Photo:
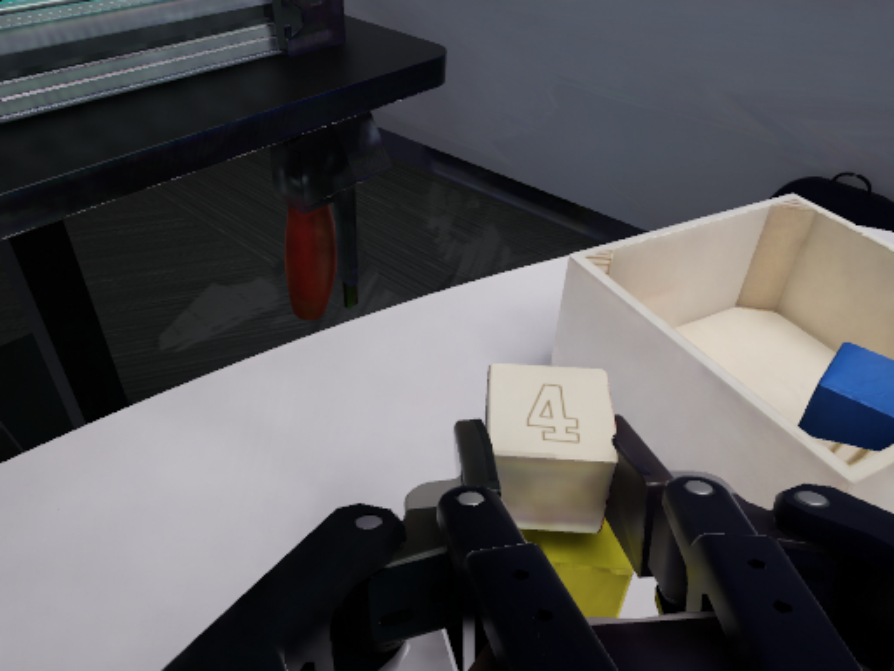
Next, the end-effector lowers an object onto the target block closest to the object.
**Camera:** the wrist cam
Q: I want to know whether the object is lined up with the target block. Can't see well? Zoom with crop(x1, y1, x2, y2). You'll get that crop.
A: crop(350, 321, 700, 671)
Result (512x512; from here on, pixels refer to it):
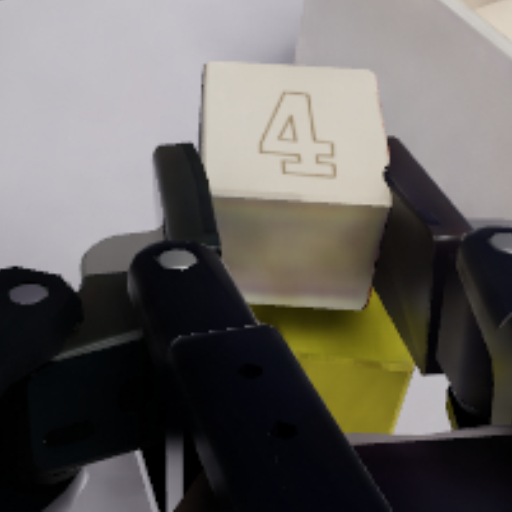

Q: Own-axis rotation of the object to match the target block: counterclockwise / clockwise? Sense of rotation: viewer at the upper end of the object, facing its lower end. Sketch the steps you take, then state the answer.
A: Across its lower end, its midline runs from (194, 231) to (358, 240)
Matched to the target block, that would run from (194, 226) to (359, 245)
So it's rolled about 4° counterclockwise
Answer: clockwise

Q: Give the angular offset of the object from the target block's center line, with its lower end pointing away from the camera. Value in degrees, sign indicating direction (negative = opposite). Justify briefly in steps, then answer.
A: If it were straight, the object would be seen about 41° from end-on
It's seen about 38° from end-on
Its upper end leans 41 - 38 = 3° towards the camera, so its lower end points away from the camera
Answer: 3

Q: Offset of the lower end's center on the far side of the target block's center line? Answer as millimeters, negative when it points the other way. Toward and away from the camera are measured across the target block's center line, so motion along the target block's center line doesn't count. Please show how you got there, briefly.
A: Lower end at (276, 236), target block at (324, 285)
Gap along the axis ≈ 6.6 mm
Pushed straight on, it lands at (272, 259)
Its miss has a component of 12.8 px away from the camera
Scale that way ≈ 4.39 px/mm
Offset = 12.8 / 4.39 = 2.9 mm
Answer: 2.9

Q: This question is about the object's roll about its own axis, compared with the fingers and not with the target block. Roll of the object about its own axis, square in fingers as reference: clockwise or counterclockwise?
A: clockwise

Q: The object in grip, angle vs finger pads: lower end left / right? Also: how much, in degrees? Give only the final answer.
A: 0 degrees

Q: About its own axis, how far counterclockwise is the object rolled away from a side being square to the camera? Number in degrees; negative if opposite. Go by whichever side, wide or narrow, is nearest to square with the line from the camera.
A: 10

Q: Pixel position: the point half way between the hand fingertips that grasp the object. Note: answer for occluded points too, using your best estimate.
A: (274, 190)

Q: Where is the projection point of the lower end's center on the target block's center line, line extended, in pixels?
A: (329, 261)

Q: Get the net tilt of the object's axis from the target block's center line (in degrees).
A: 3 degrees
